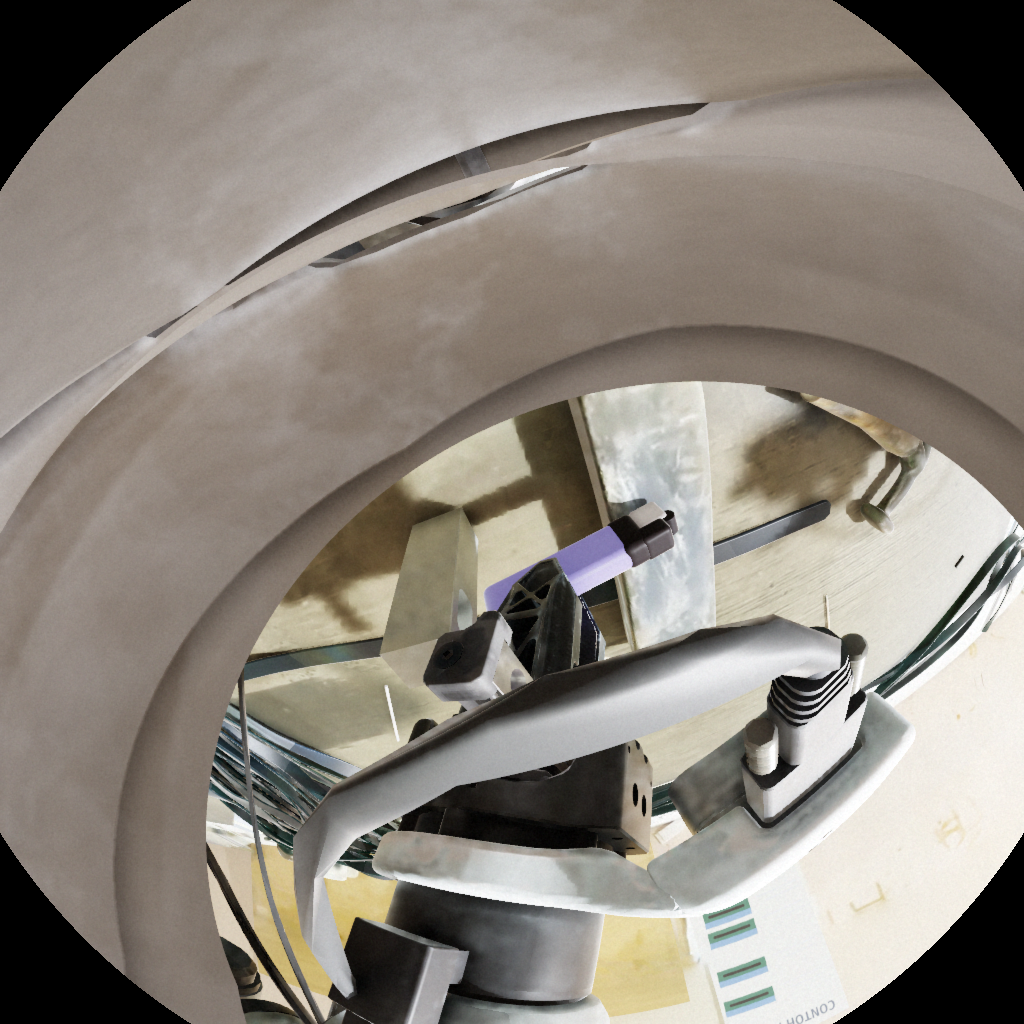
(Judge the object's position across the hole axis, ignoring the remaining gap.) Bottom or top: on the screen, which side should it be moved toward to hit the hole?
top
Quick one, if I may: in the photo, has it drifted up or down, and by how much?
Down, 1.4 mm
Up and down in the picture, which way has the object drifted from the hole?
Down
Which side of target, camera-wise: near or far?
Far.
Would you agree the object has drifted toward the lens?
No
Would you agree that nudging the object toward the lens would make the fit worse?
No
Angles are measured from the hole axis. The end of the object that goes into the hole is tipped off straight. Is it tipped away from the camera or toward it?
toward
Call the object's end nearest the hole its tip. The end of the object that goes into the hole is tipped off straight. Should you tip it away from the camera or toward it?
away
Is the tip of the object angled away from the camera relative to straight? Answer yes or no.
no
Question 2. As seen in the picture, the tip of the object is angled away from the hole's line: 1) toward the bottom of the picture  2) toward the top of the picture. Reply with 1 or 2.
1
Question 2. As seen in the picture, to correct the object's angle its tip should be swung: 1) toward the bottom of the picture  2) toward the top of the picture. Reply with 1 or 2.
2
